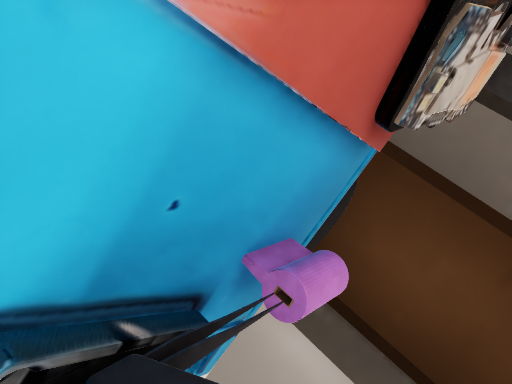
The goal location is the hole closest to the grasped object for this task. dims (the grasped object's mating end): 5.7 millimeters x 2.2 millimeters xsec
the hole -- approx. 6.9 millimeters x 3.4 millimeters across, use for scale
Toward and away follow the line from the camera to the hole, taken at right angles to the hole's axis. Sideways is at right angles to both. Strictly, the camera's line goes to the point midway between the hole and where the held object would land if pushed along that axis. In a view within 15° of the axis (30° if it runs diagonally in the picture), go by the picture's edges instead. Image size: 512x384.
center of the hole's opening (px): (283, 296)
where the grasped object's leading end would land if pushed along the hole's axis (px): (283, 294)
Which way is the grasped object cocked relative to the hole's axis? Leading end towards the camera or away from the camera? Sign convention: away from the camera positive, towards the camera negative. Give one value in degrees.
-4
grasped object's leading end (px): (279, 297)
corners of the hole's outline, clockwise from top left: (278, 286), (292, 299), (288, 306), (274, 293)
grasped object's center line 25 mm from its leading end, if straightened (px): (235, 320)
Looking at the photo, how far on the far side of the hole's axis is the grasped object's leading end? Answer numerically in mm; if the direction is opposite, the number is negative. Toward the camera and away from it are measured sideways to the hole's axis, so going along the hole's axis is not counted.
-0.5
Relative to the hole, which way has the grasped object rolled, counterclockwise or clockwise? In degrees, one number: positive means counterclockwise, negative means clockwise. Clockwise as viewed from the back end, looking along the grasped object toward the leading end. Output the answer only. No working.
6
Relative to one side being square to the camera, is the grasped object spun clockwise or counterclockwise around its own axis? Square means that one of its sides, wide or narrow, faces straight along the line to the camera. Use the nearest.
counterclockwise
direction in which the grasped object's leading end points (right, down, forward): [0.62, -0.17, 0.76]
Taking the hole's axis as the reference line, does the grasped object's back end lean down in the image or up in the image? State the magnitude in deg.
1 degree down
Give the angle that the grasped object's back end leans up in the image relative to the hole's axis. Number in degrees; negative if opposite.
-1
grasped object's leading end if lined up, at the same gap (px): (278, 299)
